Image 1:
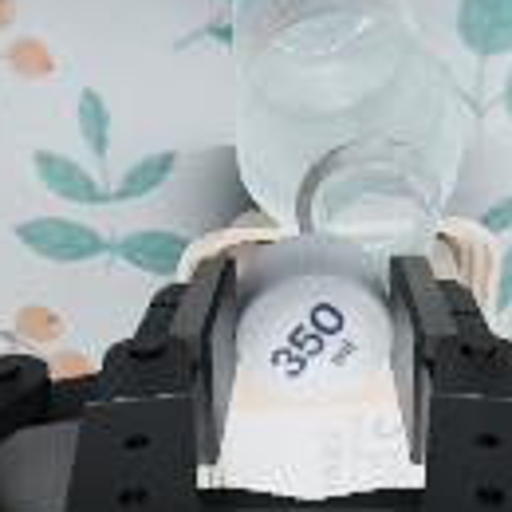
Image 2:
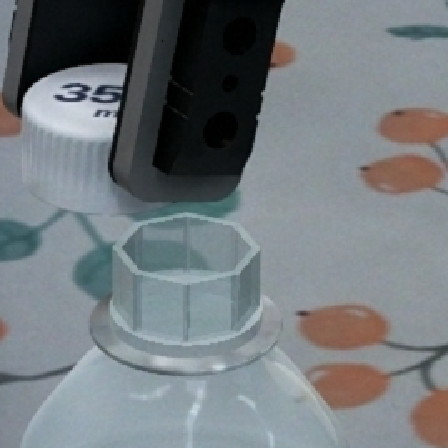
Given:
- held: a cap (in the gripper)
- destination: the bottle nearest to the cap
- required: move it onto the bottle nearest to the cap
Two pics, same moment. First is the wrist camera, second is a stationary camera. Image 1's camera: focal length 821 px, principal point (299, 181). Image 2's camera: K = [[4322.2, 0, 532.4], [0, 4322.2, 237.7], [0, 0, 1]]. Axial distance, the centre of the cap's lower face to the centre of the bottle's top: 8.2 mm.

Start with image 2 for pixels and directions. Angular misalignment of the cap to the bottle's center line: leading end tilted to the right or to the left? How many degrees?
0°
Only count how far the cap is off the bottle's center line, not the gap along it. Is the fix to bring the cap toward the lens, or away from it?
Toward the lens, 9.7 mm.
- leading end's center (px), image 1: (310, 295)
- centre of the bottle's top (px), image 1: (379, 243)
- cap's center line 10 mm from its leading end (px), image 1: (313, 326)
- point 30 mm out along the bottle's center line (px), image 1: (406, 340)
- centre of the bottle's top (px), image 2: (186, 247)
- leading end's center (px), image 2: (111, 176)
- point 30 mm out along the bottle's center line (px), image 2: (187, 87)
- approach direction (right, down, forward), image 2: [-0.04, 0.87, 0.49]
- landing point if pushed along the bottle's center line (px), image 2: (111, 219)
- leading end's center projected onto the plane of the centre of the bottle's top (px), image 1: (307, 270)
